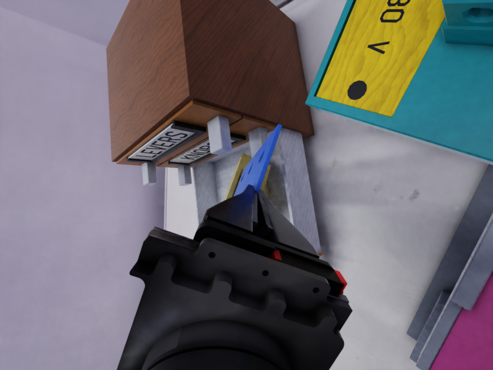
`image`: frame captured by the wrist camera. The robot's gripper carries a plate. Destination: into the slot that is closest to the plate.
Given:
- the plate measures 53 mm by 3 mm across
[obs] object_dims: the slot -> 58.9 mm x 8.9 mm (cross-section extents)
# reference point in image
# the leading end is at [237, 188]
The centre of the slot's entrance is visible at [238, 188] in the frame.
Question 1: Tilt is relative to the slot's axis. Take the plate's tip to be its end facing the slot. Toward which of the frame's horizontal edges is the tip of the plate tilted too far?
Toward the top edge

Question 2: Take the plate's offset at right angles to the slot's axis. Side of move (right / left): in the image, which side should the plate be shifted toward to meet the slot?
Right

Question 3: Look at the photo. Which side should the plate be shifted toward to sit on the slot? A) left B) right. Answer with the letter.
B

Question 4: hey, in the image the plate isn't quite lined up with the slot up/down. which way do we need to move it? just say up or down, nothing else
up

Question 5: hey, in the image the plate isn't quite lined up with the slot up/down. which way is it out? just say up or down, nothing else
down

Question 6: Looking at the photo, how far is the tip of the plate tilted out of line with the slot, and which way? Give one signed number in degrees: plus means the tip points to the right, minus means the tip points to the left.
5°

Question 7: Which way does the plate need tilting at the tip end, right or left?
Left

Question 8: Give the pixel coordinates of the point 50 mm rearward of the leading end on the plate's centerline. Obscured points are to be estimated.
[245, 180]

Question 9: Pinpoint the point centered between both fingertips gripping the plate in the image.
[247, 203]

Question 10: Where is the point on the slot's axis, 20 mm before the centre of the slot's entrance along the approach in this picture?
[242, 182]

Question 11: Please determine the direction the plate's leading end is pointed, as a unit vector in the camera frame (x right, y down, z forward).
[-0.19, 0.16, 0.97]

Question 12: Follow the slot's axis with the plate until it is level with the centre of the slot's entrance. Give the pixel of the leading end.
[236, 190]
